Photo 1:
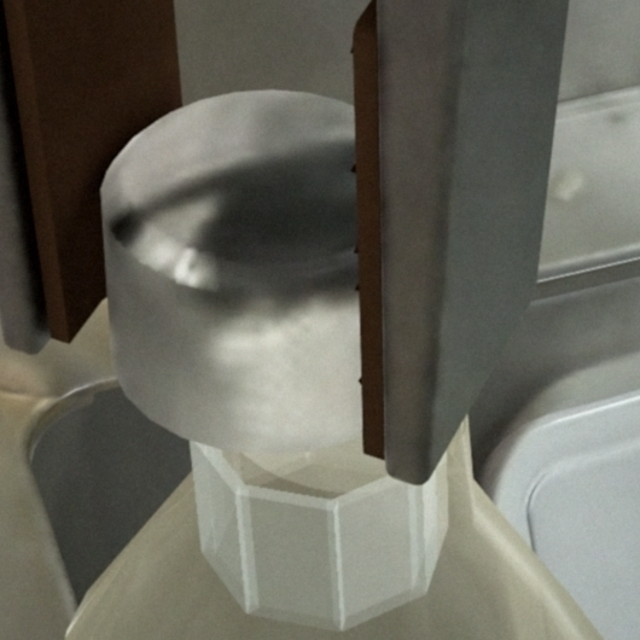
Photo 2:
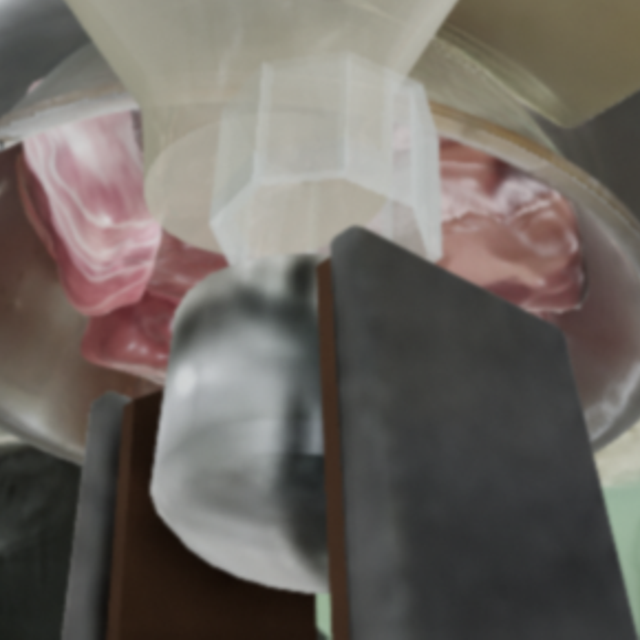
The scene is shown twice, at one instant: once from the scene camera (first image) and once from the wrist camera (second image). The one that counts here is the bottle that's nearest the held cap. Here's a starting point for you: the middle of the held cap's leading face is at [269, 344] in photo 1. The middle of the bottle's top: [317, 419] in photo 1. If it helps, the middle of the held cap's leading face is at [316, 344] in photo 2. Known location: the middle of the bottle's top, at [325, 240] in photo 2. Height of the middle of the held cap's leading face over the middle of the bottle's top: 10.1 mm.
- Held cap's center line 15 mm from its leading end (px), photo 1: [268, 217]
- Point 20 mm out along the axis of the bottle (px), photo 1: [309, 257]
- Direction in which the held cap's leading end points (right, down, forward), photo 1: [0.04, 0.81, 0.58]
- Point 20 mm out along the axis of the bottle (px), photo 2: [318, 411]
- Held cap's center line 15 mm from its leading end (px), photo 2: [310, 478]
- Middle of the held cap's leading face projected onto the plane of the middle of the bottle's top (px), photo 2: [319, 263]
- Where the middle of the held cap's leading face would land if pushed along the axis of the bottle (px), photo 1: [274, 423]
